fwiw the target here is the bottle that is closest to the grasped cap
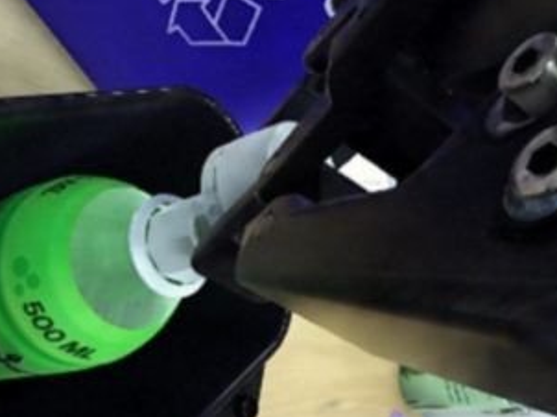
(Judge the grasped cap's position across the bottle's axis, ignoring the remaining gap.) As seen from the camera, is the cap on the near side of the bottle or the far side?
near
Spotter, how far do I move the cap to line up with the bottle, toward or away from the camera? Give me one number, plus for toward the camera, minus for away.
-9 mm
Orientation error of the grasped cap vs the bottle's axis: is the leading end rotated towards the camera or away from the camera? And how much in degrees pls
away, 1 deg
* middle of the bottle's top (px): (219,231)
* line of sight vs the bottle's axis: 49 deg
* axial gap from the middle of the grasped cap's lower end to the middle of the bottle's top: 1.8 cm
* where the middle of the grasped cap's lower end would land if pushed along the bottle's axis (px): (192,218)
